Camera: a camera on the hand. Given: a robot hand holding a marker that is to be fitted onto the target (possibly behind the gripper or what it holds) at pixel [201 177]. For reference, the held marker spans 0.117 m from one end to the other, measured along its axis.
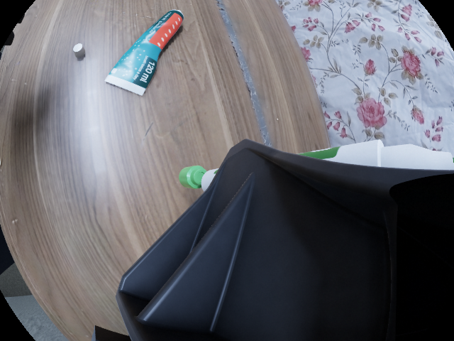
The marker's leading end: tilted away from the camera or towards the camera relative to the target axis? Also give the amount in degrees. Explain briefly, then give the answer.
If it were straight, the marker would be seen about 26° from end-on
It's seen about 27° from end-on
Its rear end leans 27 - 26 = 1° away from the camera, so its leading end points towards the camera
=> Towards, 1 deg

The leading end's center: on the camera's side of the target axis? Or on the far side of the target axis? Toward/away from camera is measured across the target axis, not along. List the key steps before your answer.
Leading end at [213, 183], target at [201, 177]
Gap along the axis ≈ 11.3 mm
Pushed straight on, it lands at [206, 182]
Its miss has a component of 5.3 px away from the camera
Scale that way ≈ 1.35 px/mm
Offset = 5.3 / 1.35 = 3.9 mm
=> Far side

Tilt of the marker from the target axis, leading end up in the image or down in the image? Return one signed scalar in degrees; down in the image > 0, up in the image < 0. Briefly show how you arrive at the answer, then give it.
Leading end at [213, 183]
10 mm back along its center line: [221, 183]
If it were straight, that would be at [220, 183]
The difference has a component of 0.5 px up in the image
At about 1.72 px/mm, that's 0.5 / 1.72 = 0.3 mm
Its rear end leans asin(0.3 / 10) = 2° that way, so its leading end points down in the image
=> 2

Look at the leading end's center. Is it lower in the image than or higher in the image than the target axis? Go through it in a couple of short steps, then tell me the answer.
Leading end at [213, 183], target at [201, 177]
Gap along the axis ≈ 11.3 mm
Pushed straight on, it lands at [206, 182]
Its miss has a component of 5.9 px down in the image
Scale that way ≈ 1.46 px/mm
Offset = 5.9 / 1.46 = 4.0 mm
=> Lower
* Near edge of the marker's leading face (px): [200, 183]
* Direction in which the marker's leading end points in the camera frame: [-0.51, 0.07, 0.85]
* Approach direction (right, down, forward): [-0.50, 0.05, 0.86]
